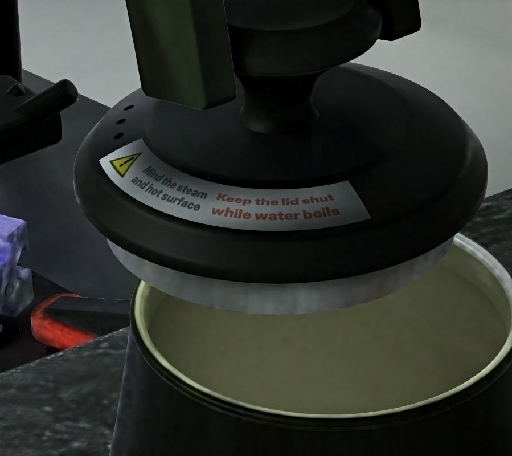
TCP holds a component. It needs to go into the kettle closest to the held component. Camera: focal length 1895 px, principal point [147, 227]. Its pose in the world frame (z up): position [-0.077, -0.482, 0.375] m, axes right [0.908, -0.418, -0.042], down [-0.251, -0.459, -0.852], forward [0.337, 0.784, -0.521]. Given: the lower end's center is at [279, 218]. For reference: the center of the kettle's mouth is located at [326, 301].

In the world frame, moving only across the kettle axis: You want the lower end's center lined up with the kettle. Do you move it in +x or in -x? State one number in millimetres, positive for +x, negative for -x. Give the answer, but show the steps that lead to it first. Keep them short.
Move right ≈ 9.4 mm, along [0.88, -0.48, 0.00]
Move away from the camera ≈ 7.0 mm, along [0.48, 0.88, 0.00]
x: 9.4 × 0.88 + 7.0 × 0.48 = 11.6 mm
Answer: 11.6
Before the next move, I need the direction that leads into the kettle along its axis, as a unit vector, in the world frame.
[0.00, 0.00, -1.00]
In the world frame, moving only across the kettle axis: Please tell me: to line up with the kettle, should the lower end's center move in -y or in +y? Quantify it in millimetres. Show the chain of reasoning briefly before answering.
Move right ≈ 9.4 mm, along [0.88, -0.48, 0.00]
Move away from the camera ≈ 7.0 mm, along [0.48, 0.88, 0.00]
y: 9.4 × -0.48 + 7.0 × 0.88 = 1.6 mm
Answer: +y, 1.6 mm
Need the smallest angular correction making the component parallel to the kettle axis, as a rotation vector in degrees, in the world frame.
[0, 0, 0]
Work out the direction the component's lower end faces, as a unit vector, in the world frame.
[0.00, -0.01, -1.00]
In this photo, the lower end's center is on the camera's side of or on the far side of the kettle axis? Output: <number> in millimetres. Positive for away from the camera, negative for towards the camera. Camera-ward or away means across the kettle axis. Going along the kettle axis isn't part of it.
-7.0
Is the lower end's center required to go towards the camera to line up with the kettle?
No
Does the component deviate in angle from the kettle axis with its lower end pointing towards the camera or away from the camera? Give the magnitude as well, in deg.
0°
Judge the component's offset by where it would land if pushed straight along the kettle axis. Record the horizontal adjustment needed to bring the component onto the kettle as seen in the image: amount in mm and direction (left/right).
9.4 mm right
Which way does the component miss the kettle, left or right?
left
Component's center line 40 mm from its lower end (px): [277, 33]
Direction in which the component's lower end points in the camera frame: [0.04, 0.86, 0.52]
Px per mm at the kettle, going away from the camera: 2.7
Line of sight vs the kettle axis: 56°
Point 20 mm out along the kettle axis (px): [326, 218]
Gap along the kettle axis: 24.2 mm
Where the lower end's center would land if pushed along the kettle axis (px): [280, 320]
